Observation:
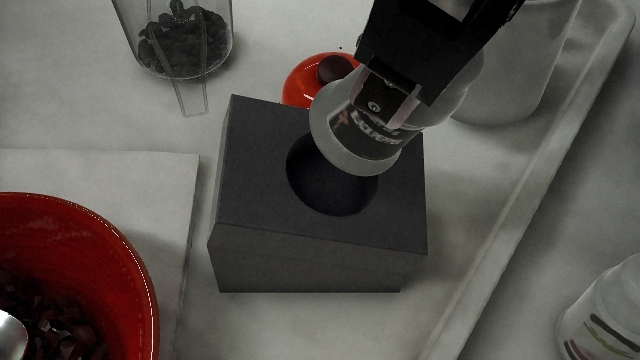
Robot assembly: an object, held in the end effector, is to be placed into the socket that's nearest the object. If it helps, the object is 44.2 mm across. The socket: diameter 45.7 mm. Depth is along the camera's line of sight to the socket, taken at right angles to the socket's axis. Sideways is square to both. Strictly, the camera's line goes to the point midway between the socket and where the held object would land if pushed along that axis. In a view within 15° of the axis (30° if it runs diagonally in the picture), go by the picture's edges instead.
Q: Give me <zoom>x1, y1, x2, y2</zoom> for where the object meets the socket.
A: <zoom>220, 30, 470, 280</zoom>
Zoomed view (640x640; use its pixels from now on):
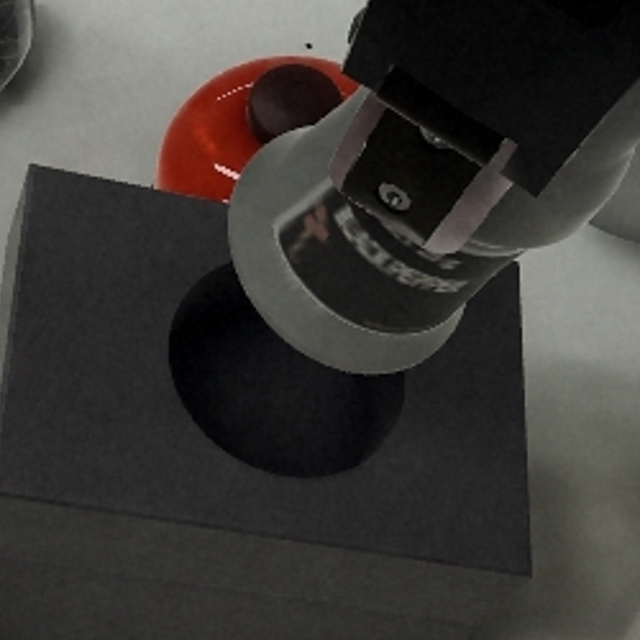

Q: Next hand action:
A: Tilt the object's back end 9.7° left, pivoting on its leading end. Shift the object 2.4 mm right and 2.7 mm toward the camera. Then guide it straight in.

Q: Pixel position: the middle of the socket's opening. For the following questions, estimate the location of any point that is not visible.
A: [289, 363]

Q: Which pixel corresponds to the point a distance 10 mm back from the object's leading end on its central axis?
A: [375, 226]

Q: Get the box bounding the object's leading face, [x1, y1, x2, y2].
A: [225, 132, 460, 375]

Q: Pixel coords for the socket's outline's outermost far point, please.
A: [344, 279]

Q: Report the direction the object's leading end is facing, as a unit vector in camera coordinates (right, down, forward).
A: [-0.42, 0.34, 0.84]

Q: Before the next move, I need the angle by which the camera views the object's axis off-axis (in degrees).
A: 38.1°

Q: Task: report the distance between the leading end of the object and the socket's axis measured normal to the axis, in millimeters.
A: 3.6 mm
